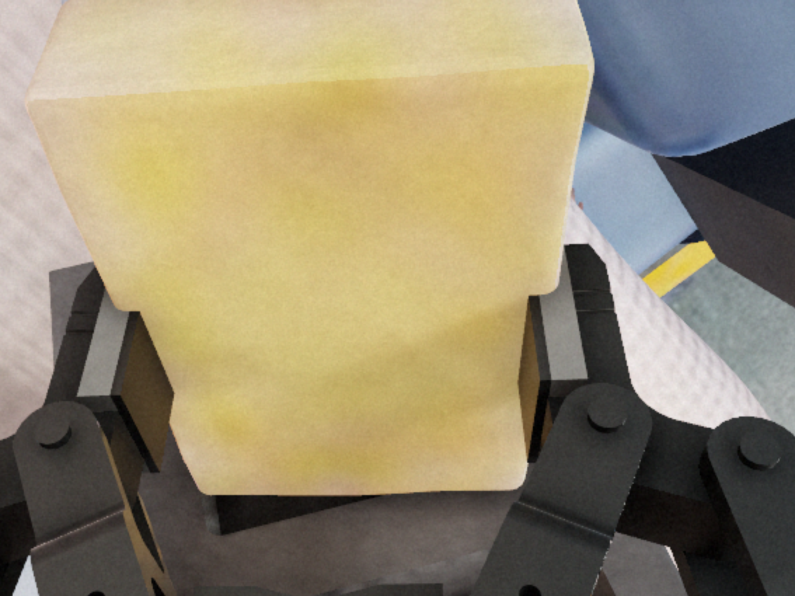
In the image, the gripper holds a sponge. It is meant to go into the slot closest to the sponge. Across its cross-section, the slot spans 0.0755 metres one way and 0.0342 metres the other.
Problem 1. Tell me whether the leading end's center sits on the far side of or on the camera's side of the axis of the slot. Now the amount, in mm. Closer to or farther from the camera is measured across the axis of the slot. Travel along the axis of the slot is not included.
Camera's side, 3.0 mm
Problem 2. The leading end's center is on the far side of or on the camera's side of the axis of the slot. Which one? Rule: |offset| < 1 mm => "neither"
Camera's side
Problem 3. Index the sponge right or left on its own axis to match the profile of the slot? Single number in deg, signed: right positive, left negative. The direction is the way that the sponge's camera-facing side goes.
+15.7
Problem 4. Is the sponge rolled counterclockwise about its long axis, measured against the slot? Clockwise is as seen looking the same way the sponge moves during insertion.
No
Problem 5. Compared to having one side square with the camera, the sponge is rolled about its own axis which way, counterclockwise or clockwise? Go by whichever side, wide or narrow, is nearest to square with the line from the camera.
Clockwise
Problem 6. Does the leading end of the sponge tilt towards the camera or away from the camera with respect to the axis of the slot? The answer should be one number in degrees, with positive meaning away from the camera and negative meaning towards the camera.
+0.8
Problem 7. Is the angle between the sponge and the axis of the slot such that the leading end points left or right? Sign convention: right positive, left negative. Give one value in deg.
+0.9
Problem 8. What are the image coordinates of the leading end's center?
[360, 442]
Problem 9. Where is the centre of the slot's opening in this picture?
[360, 433]
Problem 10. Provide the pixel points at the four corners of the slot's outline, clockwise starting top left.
[186, 414], [492, 340], [546, 453], [208, 540]
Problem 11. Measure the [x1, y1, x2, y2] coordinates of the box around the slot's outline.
[186, 340, 546, 540]
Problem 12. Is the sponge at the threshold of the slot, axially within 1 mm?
Yes
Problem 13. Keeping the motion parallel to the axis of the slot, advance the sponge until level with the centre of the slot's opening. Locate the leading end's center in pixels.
[360, 444]
